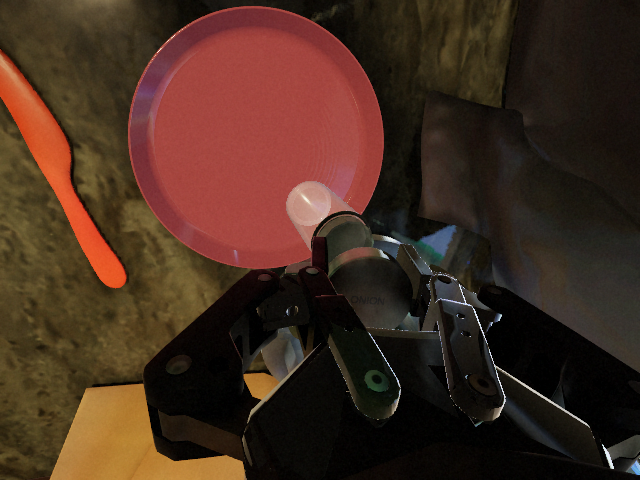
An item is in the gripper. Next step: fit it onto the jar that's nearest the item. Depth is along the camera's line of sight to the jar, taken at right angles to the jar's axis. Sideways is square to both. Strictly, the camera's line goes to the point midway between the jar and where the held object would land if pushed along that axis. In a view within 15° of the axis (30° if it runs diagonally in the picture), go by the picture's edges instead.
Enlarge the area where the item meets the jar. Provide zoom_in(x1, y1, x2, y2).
zoom_in(240, 170, 450, 380)
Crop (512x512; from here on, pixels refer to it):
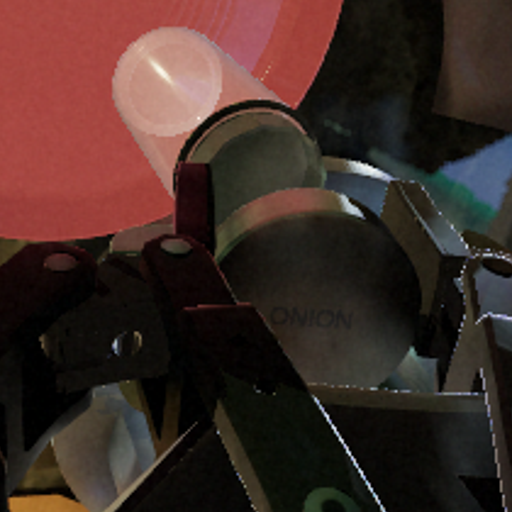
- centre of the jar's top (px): [262, 189]
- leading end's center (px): [299, 286]
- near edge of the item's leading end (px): [239, 207]
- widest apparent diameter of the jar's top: 140 px
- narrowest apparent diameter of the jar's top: 113 px
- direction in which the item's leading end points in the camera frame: [-0.03, -0.31, 0.95]
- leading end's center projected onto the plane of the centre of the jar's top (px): [223, 188]

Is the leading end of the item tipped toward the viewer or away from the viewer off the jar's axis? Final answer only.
away

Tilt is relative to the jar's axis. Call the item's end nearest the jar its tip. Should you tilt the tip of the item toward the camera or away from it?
toward

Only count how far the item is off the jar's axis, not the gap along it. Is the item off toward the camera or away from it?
toward

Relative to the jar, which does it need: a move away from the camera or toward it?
away

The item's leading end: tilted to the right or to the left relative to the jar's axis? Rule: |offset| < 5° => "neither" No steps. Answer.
right
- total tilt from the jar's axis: 18°
